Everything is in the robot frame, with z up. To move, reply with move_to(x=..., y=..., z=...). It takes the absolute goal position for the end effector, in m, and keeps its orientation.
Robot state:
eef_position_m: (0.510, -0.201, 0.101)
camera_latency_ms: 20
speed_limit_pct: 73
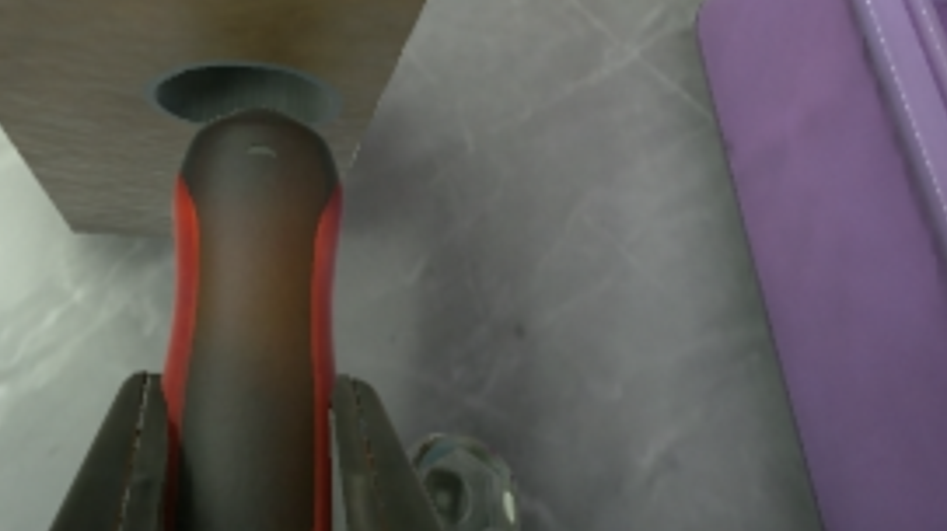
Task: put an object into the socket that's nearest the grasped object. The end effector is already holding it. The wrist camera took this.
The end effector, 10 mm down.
move_to(x=0.510, y=-0.201, z=0.091)
